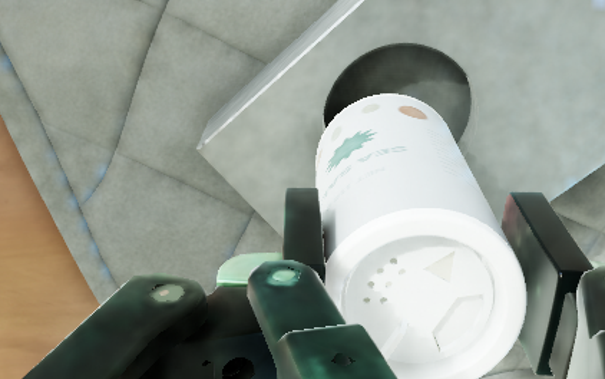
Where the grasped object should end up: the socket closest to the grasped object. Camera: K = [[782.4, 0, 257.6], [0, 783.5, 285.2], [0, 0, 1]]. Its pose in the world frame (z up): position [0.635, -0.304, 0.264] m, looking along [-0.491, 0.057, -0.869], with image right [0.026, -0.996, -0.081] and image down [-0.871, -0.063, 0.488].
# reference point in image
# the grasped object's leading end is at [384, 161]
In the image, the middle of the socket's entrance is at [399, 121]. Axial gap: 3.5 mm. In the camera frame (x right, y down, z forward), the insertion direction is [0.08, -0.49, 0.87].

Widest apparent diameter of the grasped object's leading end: 140 px
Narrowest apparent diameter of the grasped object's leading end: 129 px
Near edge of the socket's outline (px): [384, 45]
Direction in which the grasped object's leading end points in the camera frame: [0.07, -0.47, 0.88]
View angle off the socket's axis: 18°
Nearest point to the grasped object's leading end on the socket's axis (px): [400, 125]
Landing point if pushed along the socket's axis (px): [384, 157]
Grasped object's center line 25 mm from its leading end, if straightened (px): [390, 194]
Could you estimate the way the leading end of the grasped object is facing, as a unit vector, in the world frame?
[-0.02, 0.01, -1.00]
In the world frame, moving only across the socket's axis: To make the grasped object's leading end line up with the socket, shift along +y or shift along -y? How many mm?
3.3 mm -y
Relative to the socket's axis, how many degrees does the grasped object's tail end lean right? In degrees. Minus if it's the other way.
1
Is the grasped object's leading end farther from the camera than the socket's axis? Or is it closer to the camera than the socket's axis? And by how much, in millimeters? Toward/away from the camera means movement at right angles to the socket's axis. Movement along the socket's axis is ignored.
9.8 mm farther
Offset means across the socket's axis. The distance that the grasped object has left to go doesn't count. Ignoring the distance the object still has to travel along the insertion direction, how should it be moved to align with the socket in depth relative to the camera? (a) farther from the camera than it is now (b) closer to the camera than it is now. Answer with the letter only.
b
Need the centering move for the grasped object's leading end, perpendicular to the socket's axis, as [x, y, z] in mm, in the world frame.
[11.3, -3.3, 0.0]
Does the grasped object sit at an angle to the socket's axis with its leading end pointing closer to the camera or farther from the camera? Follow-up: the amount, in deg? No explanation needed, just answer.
1° farther
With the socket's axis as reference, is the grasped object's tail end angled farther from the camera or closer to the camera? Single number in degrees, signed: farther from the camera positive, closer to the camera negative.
-1
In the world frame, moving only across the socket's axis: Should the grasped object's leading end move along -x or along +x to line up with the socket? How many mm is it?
11.3 mm +x
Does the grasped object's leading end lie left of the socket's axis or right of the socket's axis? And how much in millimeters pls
6.6 mm left
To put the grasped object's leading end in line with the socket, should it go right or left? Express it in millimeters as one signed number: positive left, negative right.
-6.6
